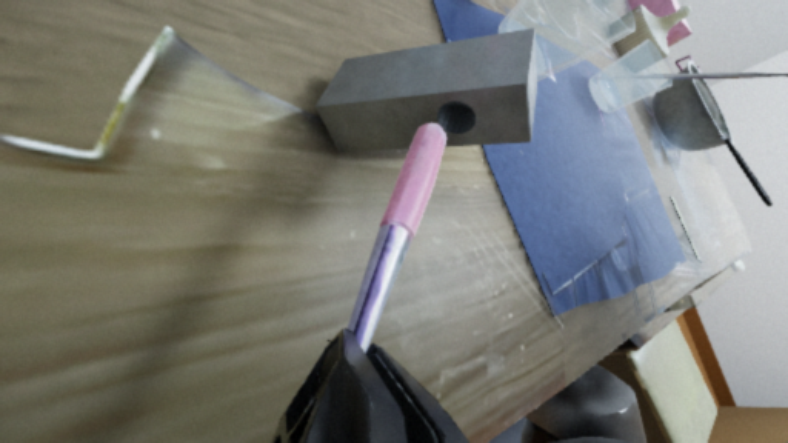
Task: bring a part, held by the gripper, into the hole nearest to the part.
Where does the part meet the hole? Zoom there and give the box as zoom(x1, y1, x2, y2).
zoom(340, 20, 540, 220)
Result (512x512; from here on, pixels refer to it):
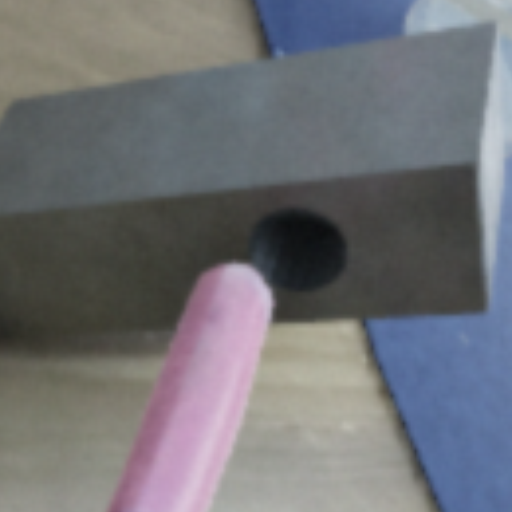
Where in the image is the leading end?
(239, 280)
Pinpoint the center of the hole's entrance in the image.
(297, 251)
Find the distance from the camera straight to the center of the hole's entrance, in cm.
14.8 cm
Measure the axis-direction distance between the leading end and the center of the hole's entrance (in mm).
13.1 mm
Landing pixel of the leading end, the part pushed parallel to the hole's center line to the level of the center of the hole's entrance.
(260, 219)
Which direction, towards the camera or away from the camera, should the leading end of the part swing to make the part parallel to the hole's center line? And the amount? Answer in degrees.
away, 1°
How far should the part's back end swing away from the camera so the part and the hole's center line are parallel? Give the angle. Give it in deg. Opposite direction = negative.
-1
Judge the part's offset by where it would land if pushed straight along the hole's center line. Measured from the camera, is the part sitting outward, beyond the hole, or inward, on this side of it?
Inward
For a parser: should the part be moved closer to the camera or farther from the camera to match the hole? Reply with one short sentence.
It should be moved farther from the camera.
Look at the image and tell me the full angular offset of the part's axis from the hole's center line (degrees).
2°
